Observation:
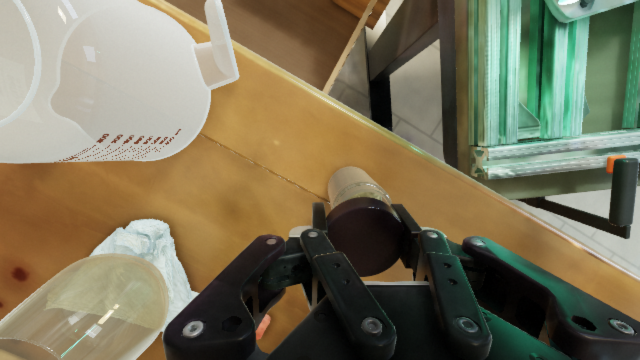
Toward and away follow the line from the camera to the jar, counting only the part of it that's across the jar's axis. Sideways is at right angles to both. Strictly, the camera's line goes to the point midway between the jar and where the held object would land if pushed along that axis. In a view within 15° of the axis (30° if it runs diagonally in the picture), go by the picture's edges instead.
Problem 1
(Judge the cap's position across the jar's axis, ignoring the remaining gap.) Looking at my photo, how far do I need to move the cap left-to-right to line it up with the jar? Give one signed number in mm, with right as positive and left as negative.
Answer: +6 mm
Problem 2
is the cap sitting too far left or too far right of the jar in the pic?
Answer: too far left
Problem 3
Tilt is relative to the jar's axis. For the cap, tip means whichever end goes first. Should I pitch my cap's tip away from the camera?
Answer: Yes.
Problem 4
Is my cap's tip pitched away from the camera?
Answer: No.
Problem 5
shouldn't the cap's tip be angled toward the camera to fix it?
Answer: no
